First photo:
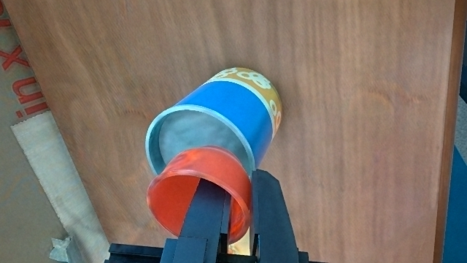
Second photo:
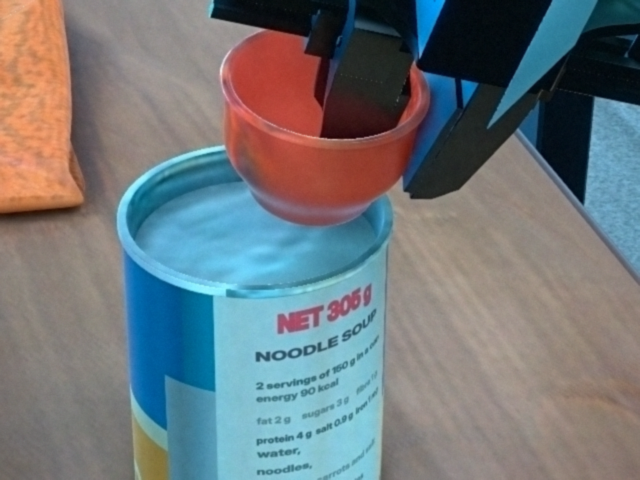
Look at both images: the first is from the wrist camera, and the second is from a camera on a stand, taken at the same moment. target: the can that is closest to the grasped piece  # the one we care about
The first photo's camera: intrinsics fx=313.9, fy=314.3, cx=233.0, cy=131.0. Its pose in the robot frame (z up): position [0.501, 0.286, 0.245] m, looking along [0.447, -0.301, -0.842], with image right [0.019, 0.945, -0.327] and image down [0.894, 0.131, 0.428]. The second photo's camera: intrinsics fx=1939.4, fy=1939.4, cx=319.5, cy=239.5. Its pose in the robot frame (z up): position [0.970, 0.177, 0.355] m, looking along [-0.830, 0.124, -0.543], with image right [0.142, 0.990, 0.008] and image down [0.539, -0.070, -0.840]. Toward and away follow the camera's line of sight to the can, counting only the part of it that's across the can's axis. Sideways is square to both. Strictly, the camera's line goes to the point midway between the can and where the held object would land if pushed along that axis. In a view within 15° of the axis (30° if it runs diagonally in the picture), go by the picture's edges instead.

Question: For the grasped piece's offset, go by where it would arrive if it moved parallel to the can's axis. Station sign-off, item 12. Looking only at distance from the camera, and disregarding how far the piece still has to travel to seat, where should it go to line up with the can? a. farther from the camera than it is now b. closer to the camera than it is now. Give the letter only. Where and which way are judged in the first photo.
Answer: a
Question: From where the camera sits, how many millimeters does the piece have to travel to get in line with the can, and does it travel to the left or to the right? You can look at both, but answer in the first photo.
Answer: 9.7 mm, to the left
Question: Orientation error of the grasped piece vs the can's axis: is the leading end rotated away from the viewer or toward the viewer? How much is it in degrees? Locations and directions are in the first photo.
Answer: 3° toward
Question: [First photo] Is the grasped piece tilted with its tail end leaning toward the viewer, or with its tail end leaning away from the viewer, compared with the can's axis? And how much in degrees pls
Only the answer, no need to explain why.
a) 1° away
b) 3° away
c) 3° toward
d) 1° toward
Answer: b
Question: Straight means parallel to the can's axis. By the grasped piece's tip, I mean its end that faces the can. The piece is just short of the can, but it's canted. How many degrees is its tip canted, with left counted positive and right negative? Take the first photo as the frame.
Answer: +8°
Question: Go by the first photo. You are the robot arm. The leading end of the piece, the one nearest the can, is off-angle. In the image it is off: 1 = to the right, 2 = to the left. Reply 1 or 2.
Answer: 2
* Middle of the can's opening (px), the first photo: (196, 161)
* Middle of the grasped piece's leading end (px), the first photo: (216, 166)
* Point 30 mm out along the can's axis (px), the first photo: (168, 194)
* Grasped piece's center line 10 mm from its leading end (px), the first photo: (210, 179)
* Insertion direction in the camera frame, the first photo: [0.33, -0.43, 0.84]
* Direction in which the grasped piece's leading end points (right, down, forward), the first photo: [0.24, -0.55, 0.80]
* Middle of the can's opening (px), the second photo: (255, 211)
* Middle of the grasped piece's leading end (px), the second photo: (309, 192)
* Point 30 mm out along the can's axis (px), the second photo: (254, 97)
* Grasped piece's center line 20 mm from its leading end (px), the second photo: (319, 123)
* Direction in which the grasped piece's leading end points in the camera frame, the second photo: [-0.12, 0.77, 0.63]
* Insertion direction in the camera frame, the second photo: [-0.01, 0.84, 0.54]
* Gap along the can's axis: 3.2 mm
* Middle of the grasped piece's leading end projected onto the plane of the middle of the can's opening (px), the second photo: (309, 204)
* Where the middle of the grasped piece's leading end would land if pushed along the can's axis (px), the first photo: (218, 162)
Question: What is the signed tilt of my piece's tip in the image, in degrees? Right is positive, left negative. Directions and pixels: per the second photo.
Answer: -6°
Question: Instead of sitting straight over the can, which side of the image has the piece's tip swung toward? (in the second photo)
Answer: Left
